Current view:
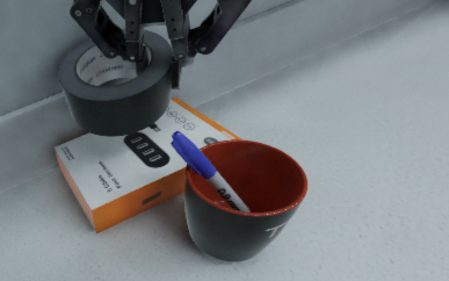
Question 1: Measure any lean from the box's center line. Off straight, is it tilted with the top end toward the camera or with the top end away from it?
Top toward
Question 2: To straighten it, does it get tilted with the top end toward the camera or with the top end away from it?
Top away
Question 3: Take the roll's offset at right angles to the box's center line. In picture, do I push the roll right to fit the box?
Yes
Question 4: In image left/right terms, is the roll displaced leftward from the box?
Yes
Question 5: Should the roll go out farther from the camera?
No
